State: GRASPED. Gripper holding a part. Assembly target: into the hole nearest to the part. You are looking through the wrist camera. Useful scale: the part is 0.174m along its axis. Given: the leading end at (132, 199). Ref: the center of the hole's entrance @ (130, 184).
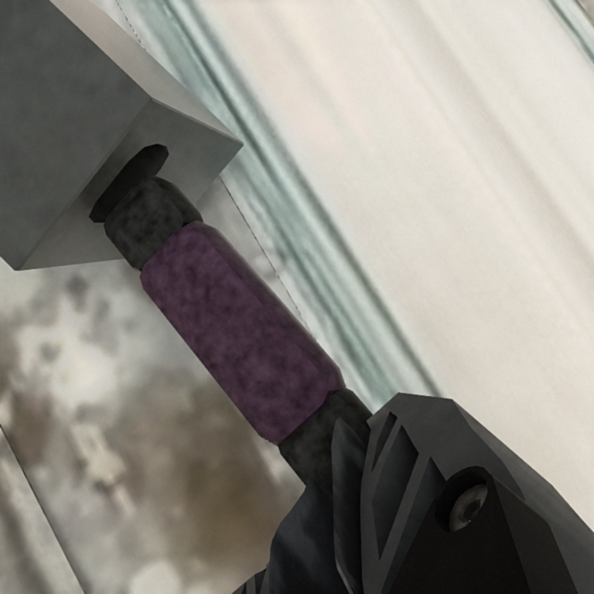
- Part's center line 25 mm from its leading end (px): (201, 283)
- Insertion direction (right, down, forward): [-0.72, -0.69, 0.05]
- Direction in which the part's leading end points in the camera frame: [-0.64, -0.73, 0.24]
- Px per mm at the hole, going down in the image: 4.7
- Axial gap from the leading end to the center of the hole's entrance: 2 mm
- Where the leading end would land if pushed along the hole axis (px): (126, 193)
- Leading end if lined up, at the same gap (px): (136, 190)
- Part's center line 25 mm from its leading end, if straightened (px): (214, 278)
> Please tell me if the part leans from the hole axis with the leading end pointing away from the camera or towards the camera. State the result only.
Away
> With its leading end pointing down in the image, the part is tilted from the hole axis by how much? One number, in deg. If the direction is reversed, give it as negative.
-6
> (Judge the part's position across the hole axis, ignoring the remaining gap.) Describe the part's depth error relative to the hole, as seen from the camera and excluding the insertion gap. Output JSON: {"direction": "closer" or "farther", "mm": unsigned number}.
{"direction": "farther", "mm": 2}
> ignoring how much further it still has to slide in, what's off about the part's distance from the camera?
it's too far
